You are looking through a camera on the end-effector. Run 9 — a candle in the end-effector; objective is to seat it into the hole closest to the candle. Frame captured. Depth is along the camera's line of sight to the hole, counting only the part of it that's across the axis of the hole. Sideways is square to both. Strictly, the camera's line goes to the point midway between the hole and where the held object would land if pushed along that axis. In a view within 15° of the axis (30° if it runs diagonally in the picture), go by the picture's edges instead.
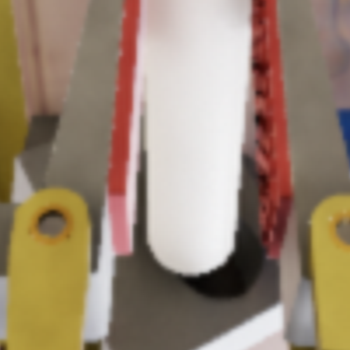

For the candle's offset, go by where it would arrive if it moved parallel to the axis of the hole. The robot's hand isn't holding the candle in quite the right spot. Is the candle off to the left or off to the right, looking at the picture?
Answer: It's off to the left.

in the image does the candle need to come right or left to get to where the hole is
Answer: right

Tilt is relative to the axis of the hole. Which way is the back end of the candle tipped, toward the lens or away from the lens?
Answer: Away from the lens

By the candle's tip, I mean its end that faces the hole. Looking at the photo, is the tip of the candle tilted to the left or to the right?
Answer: To the right.
